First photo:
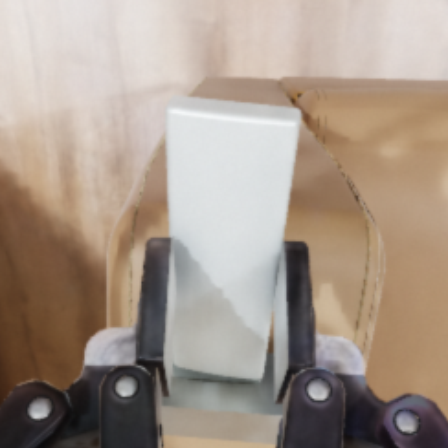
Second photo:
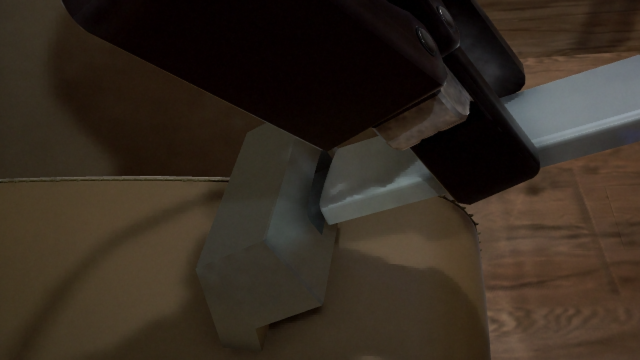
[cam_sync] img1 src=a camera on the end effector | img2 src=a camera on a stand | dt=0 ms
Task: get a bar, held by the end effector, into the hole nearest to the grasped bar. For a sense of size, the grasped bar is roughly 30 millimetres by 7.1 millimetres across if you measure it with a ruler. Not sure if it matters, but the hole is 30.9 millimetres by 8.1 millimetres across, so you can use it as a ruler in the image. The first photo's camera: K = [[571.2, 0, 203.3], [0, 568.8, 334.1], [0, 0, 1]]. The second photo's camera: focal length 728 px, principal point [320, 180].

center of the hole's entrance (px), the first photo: [216, 372]
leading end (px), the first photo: [218, 368]
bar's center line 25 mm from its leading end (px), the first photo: [221, 315]
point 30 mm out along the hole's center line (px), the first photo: [218, 319]
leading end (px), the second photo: [331, 183]
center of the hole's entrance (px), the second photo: [321, 187]
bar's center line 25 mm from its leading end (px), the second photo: [417, 157]
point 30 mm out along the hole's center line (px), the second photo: [417, 145]
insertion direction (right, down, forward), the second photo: [-0.82, 0.36, 0.44]
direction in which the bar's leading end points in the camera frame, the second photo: [-0.89, 0.26, 0.37]
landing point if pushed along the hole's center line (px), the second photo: [320, 187]
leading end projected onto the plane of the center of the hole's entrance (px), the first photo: [217, 373]
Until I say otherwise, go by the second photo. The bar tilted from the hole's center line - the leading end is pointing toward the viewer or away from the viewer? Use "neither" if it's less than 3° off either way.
toward
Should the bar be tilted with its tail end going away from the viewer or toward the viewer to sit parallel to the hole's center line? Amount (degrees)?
4° toward
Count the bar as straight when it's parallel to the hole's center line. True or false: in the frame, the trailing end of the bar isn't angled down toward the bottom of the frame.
False
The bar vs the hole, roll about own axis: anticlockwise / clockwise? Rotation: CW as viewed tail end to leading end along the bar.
clockwise
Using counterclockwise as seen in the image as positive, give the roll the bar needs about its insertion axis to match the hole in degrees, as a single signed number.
6
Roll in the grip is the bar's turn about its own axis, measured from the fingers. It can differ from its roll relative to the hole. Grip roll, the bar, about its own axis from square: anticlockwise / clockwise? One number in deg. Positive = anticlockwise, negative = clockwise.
-9
